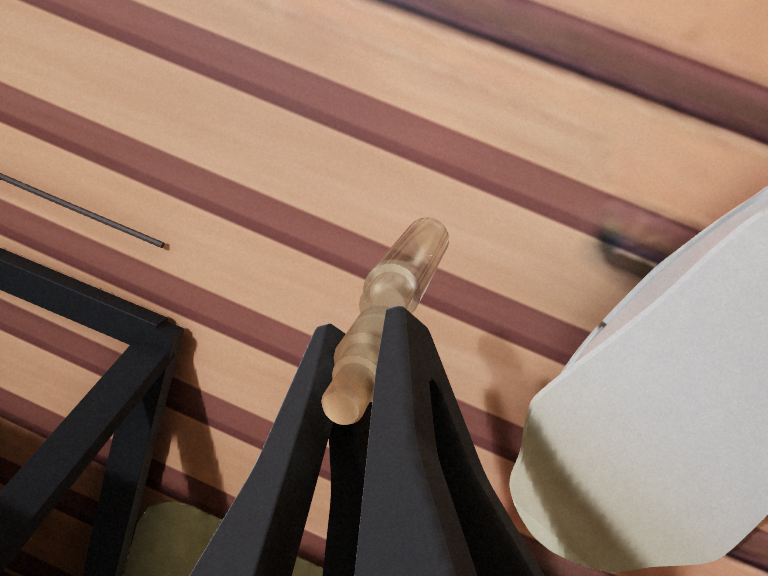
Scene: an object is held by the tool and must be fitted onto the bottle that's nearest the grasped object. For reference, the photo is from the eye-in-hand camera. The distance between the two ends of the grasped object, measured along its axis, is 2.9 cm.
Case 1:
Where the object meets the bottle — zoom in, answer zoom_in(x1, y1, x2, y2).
zoom_in(300, 250, 510, 460)
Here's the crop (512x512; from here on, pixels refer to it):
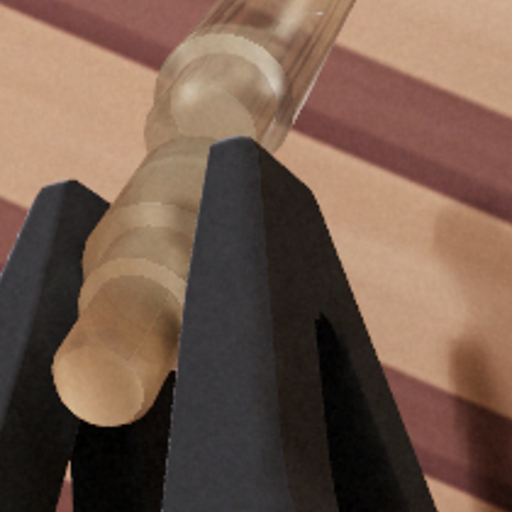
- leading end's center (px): (205, 207)
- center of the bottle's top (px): (200, 138)
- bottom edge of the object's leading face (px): (207, 276)
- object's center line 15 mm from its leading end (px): (155, 291)
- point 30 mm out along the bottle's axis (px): (110, 269)
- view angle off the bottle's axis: 23 degrees
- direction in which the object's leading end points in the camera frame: [0.27, -0.39, 0.88]
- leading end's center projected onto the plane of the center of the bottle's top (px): (214, 191)
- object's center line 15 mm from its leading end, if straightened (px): (164, 274)
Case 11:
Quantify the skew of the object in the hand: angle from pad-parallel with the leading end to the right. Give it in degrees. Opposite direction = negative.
0
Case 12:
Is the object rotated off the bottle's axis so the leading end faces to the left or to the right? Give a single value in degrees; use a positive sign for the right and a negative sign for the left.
+3
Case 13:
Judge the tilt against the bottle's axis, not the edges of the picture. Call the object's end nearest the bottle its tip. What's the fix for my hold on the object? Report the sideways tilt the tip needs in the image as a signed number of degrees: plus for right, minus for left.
-3°
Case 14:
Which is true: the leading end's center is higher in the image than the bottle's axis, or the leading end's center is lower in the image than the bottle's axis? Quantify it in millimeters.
lower, 5 mm
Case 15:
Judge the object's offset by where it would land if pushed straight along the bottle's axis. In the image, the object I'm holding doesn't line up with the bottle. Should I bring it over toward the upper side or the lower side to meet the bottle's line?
upper
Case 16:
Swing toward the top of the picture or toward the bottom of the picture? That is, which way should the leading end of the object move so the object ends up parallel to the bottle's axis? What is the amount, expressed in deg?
down, 6 degrees
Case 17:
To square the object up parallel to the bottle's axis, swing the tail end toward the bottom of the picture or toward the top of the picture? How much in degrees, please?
up, 6 degrees
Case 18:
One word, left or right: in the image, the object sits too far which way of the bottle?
right
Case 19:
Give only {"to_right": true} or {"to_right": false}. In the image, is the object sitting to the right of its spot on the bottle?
{"to_right": true}
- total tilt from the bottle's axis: 7 degrees
